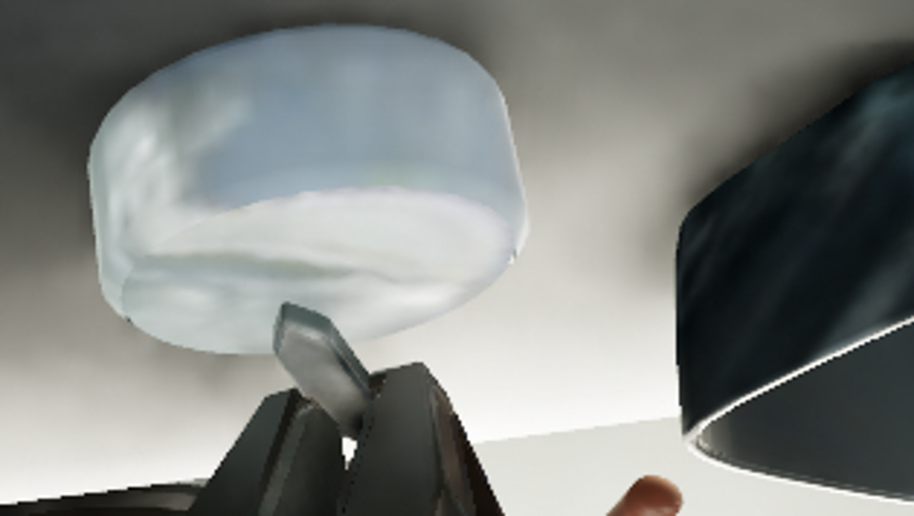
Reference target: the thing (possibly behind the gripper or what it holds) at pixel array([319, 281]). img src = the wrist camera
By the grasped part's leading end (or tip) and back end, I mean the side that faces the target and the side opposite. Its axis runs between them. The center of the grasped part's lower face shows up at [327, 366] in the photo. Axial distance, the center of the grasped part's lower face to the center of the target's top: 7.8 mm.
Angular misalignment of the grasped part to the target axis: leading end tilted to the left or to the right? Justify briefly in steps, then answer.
Leading end at [327, 366]
10 mm back along its center line: [326, 471]
If it were straight, that would be at [345, 482]
The difference has a component of 16.5 px to the left
At about 12.54 px/mm, that's 16.5 / 12.54 = 1.3 mm
Its back end leans asin(1.3 / 10) = 7° that way, so its leading end points to the right
Answer: right
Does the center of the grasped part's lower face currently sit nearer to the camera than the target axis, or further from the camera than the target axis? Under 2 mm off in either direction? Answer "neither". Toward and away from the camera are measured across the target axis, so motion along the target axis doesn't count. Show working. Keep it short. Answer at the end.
Leading end at [327, 366], target at [319, 281]
Gap along the axis ≈ 7.8 mm
Pushed straight on, it lands at [313, 280]
Its miss has a component of 1.7 px nearer to the camera
Scale that way ≈ 4.63 px/mm
Offset = 1.7 / 4.63 = 0.4 mm
Answer: neither
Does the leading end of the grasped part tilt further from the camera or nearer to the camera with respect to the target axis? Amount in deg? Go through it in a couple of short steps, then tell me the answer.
If it were straight, the grasped part would be seen about 71° from end-on
It's seen about 56° from end-on
Its back end leans 71 - 56 = 15° nearer to the camera, so its leading end points further from the camera
Answer: further, 15 degrees
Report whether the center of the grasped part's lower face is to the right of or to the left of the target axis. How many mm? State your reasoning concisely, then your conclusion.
Leading end at [327, 366], target at [319, 281]
Gap along the axis ≈ 7.8 mm
Pushed straight on, it lands at [313, 280]
Its miss has a component of 5.0 px to the left
Scale that way ≈ 11.79 px/mm
Offset = 5.0 / 11.79 = 0.4 mm
Answer: left, 0.4 mm
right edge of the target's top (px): [527, 248]
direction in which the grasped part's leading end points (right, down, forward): [0.01, -0.84, 0.55]
